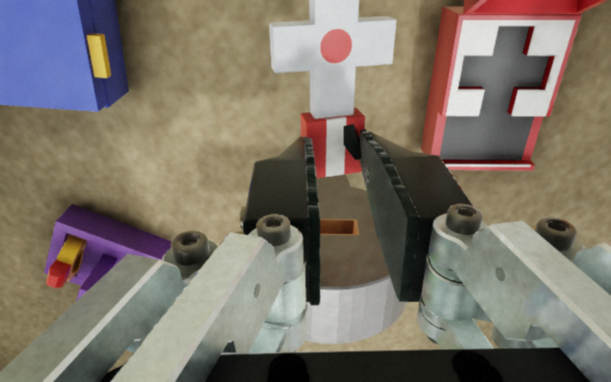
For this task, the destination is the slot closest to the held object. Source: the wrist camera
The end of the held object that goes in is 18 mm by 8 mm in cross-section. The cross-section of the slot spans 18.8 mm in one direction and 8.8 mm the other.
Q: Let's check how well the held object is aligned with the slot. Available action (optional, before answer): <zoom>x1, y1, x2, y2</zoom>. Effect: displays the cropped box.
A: <zoom>170, 0, 510, 340</zoom>
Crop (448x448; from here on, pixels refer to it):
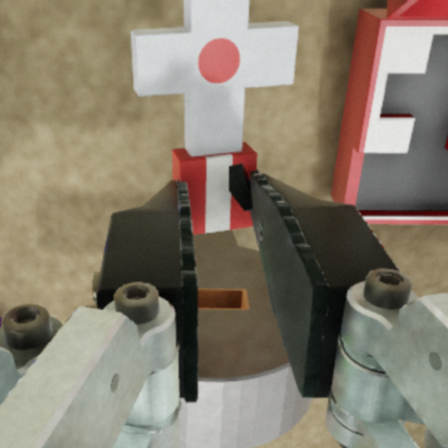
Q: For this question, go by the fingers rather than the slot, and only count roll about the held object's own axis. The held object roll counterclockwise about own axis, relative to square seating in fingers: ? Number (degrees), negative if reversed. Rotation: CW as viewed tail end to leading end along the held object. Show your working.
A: Across its leading end, its midline runs from [176, 229] to [247, 219]
Square in the fingers, that would run from [175, 224] to [249, 224]
So it's rolled about 14° counterclockwise
So: 14
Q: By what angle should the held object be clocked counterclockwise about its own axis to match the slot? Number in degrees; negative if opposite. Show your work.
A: Across its leading end, its midline runs from [176, 229] to [247, 219]
Matched to the slot, that would run from [175, 224] to [249, 224]
So it's rolled about 15° counterclockwise
So: -15
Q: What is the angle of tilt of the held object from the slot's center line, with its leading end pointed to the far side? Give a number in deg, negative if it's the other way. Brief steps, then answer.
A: If it were straight, the held object would be seen about 62° from end-on
It's seen about 61° from end-on
Its tail end leans 62 - 61 = 1° to the near side, so its leading end points to the far side
So: 1
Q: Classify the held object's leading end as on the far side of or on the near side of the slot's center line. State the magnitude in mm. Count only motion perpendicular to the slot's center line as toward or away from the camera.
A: 7.5 mm to the near side
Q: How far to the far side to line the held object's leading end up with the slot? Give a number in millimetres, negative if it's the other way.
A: 7.5
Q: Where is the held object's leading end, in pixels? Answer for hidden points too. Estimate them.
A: [212, 224]
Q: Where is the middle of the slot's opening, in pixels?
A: [210, 298]
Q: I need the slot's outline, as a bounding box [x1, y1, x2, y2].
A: [176, 289, 245, 308]
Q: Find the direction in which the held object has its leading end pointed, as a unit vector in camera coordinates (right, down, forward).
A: [0.01, 0.85, 0.52]
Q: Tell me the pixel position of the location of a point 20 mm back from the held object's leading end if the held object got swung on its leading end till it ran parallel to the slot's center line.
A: [215, 145]
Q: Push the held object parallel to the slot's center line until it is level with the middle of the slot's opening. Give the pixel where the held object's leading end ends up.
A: [209, 315]
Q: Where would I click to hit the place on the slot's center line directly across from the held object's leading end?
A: [213, 210]
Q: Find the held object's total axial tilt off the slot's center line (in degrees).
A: 1
